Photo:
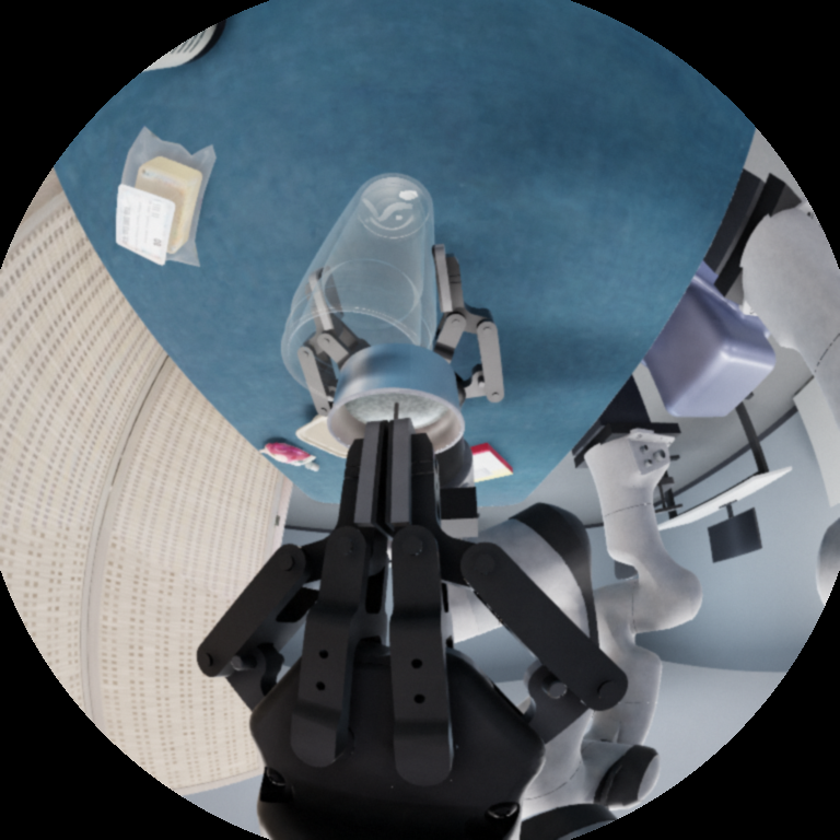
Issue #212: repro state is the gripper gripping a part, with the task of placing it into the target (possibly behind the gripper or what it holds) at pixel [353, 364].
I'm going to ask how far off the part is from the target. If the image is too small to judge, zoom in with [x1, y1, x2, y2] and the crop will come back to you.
[230, 200, 640, 610]
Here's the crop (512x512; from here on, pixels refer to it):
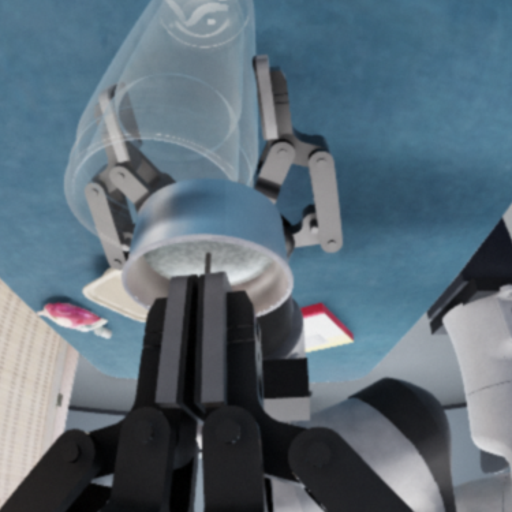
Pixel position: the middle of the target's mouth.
(154, 204)
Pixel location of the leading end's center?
(209, 230)
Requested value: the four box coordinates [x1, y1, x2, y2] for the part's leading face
[136, 177, 282, 268]
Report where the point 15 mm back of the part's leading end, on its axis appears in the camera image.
(207, 269)
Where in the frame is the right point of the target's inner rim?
(236, 216)
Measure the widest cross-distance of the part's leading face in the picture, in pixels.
146 px
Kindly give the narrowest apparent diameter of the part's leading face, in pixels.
91 px
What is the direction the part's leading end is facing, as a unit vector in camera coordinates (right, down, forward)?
[-0.01, -0.86, 0.52]
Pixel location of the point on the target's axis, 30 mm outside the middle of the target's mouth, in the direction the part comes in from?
(139, 286)
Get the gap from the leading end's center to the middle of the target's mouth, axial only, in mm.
4.9 mm
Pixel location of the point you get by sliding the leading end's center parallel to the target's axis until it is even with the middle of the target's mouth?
(210, 218)
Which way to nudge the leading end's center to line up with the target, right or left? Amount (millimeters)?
Left, 18.9 mm
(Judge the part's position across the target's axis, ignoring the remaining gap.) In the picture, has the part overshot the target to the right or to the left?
It has overshot to the right.
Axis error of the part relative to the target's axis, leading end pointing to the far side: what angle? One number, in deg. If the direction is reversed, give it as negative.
1
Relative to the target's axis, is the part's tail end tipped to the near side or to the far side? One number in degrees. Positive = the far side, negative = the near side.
-1
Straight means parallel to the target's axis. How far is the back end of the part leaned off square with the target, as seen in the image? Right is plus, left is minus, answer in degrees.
2°
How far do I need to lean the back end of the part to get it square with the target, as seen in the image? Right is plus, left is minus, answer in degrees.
-2°
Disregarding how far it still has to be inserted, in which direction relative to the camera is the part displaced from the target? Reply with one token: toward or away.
away
